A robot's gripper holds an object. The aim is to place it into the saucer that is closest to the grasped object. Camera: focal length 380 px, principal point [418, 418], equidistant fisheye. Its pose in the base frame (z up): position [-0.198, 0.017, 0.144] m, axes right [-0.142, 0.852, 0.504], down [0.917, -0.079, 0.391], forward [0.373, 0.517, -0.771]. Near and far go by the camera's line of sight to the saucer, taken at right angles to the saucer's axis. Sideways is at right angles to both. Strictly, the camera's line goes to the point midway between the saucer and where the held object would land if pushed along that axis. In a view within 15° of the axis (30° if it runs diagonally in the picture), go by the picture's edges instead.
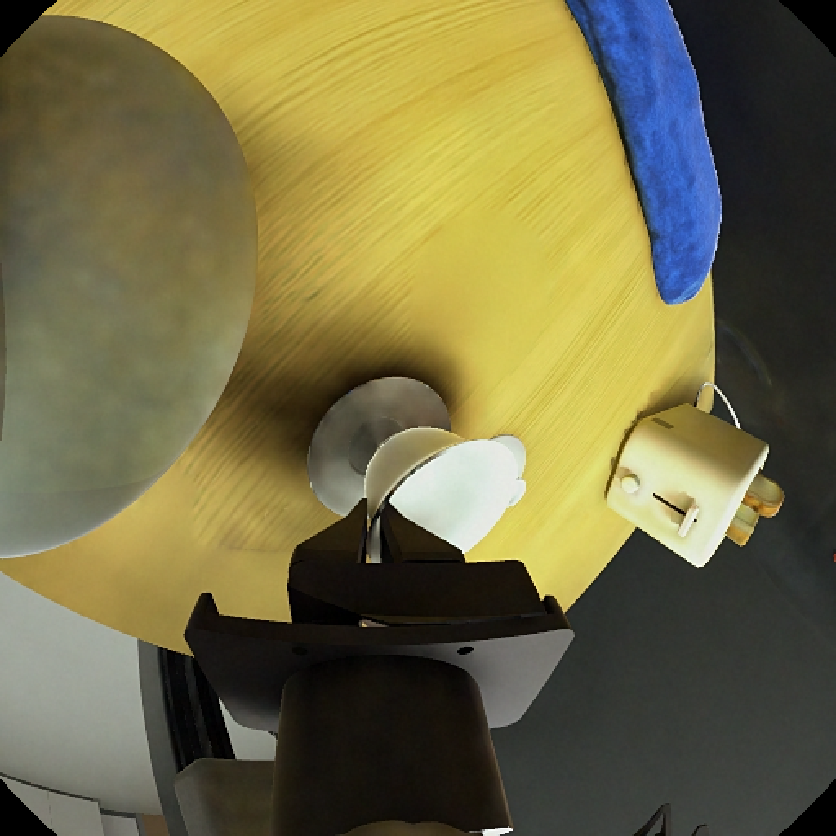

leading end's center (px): [399, 457]
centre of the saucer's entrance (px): [385, 454]
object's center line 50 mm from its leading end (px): [446, 513]
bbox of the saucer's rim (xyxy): [314, 383, 447, 514]
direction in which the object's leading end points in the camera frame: [-0.50, -0.48, 0.72]
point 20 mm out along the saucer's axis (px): [402, 471]
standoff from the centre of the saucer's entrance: 2.8 mm
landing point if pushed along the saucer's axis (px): [397, 455]
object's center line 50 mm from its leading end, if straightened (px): [448, 505]
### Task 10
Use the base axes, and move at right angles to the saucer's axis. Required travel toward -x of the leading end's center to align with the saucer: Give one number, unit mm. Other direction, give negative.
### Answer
1.8
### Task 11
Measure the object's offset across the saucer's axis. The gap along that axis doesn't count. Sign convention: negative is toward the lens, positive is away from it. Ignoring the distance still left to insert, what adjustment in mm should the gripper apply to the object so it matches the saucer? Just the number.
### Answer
-6.8
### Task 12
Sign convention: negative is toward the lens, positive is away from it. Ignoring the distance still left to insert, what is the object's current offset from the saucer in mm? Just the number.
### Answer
6.8
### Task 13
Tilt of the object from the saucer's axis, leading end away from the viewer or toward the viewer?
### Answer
toward
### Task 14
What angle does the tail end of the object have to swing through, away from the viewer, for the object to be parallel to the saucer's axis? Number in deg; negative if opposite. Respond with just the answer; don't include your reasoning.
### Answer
-4.9
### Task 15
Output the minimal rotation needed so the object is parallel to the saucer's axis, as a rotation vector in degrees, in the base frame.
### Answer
[1, -6, 0]
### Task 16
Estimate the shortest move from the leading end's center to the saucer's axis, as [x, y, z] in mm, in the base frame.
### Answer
[-1.8, -7.9, 0.0]
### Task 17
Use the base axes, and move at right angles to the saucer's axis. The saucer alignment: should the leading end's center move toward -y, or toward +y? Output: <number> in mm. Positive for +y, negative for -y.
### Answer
-7.9
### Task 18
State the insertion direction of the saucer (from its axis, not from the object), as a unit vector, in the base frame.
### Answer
[0.00, 0.00, -1.00]
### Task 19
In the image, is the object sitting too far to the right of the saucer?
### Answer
Yes
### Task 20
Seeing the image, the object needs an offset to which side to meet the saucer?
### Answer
The left
